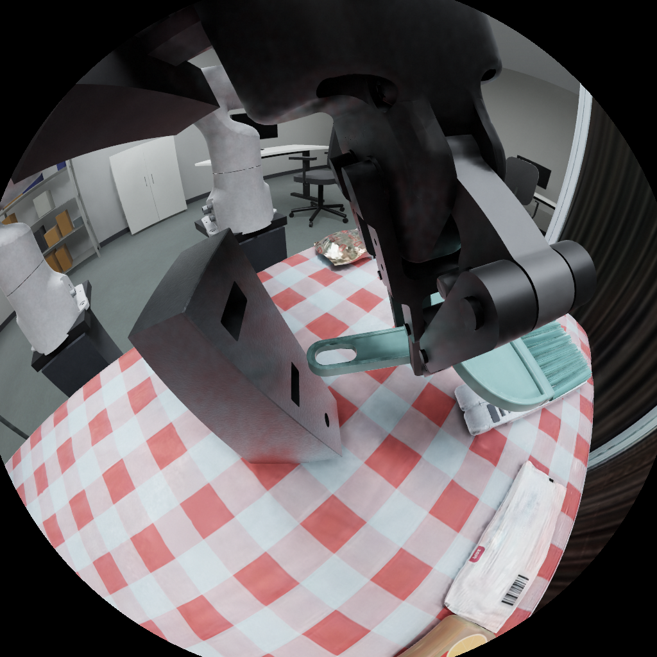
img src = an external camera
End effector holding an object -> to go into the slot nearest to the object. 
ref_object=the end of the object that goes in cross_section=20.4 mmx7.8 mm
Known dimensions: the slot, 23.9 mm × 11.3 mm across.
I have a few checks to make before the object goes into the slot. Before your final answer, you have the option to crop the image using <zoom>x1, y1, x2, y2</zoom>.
<zoom>230, 260, 440, 470</zoom>
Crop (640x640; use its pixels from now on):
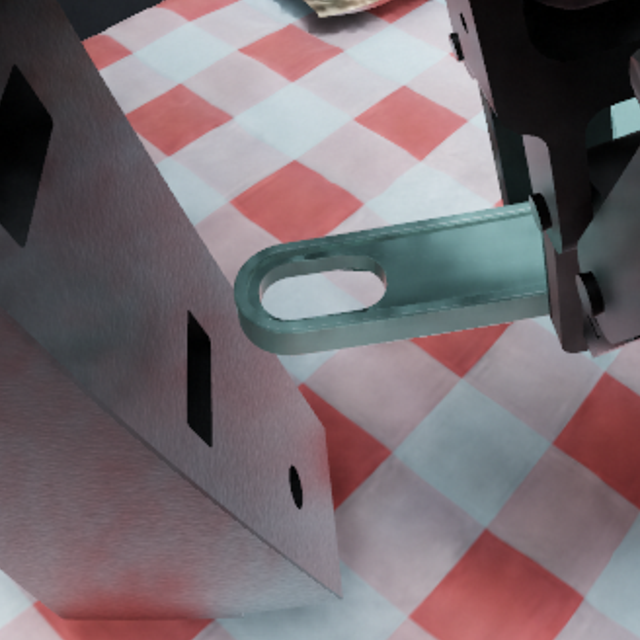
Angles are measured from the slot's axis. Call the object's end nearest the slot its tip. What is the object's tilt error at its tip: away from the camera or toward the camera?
The tip is off by 13° toward the camera.
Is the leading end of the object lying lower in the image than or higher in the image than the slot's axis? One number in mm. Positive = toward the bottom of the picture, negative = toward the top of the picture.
-11.2
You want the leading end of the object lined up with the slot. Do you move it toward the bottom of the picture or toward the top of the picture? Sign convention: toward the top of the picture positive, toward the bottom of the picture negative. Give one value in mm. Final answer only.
-11.2
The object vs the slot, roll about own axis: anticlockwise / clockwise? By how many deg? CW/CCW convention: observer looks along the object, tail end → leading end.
clockwise, 1 degree
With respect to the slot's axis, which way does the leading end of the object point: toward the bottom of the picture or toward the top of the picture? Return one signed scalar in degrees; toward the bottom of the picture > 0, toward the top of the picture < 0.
-5
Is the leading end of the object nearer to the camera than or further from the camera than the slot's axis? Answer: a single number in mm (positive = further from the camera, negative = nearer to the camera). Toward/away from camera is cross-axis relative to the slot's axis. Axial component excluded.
-2.0
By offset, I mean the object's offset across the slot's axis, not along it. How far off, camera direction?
2.0 mm too close to the camera.
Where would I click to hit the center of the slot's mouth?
(199, 378)
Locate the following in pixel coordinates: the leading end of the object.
(235, 306)
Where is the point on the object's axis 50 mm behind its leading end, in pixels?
(509, 263)
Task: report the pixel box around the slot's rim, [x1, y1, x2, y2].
[186, 308, 212, 449]
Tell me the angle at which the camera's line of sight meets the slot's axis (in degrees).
70 degrees
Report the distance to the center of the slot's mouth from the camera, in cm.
13.5 cm
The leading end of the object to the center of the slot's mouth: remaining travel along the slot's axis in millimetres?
10.3 mm
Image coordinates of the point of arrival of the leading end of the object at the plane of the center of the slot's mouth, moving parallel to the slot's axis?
(182, 318)
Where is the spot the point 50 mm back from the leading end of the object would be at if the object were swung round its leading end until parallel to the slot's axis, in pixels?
(516, 235)
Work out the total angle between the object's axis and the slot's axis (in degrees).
14 degrees
